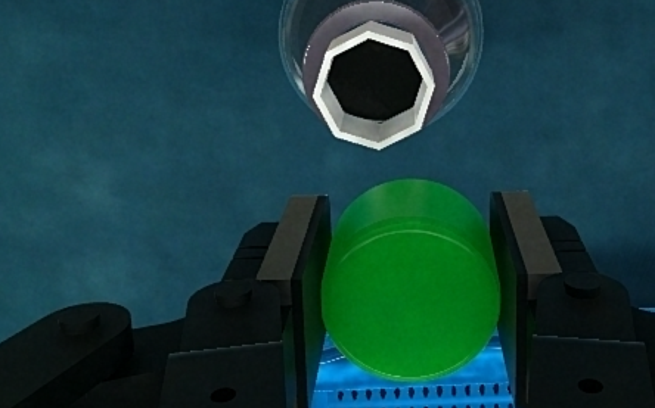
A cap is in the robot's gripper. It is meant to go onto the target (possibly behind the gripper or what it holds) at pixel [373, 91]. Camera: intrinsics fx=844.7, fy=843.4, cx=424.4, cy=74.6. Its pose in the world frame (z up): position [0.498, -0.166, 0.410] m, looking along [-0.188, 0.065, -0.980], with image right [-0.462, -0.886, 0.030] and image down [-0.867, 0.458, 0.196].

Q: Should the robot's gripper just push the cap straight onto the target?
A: Not yet. Swing the cap's tail end 2° towards the camera, pivoting on its leading end. Move the cap 8.3 mm left and 26.6 mm towards the camera. Then slide it straight on.
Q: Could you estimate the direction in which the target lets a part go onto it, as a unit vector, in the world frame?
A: [0.00, 0.00, -1.00]
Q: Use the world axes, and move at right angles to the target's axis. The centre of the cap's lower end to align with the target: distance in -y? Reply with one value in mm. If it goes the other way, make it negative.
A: +5.8
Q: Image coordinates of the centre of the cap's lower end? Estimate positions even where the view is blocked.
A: [411, 255]
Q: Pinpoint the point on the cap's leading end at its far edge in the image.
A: [409, 328]
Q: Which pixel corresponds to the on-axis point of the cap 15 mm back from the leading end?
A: [410, 294]
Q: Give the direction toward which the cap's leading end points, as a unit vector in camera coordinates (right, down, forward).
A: [-0.01, -0.24, 0.97]
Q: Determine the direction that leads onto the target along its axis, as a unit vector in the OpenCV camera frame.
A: [-0.03, -0.20, 0.98]
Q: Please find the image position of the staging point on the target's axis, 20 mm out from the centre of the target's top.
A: [370, 114]
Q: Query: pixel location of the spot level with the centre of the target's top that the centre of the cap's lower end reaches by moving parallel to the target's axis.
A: [409, 213]
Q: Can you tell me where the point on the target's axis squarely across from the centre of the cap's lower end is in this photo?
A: [370, 117]
